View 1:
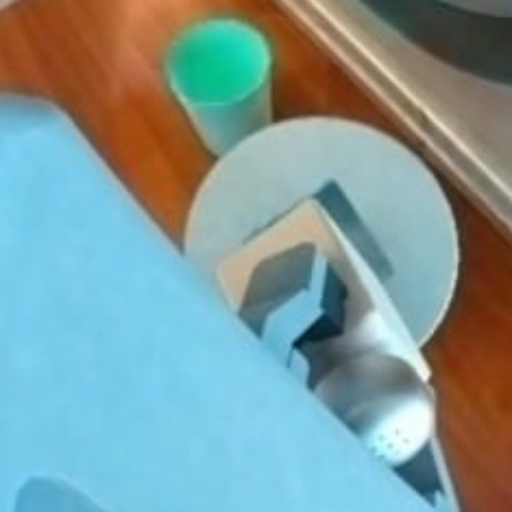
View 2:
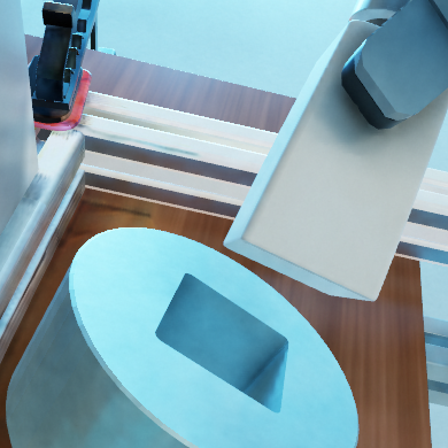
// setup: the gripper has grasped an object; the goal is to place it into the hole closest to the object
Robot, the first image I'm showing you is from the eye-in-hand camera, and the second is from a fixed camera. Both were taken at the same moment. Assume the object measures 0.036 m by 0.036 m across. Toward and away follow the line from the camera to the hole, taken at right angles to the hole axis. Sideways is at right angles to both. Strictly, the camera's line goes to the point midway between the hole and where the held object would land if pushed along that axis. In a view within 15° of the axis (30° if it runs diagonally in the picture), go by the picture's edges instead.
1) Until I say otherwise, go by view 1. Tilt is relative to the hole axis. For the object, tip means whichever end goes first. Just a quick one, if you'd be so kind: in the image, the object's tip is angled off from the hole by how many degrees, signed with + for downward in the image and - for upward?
-18°
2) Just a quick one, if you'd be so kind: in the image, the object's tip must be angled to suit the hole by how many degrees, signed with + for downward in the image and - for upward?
+18°
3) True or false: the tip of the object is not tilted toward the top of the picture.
False
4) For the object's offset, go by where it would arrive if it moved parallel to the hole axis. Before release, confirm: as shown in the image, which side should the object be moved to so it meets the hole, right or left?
Right
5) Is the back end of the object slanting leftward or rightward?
It slants rightward.
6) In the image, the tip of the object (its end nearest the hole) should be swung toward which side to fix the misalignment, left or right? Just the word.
right
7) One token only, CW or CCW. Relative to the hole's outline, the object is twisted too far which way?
CCW
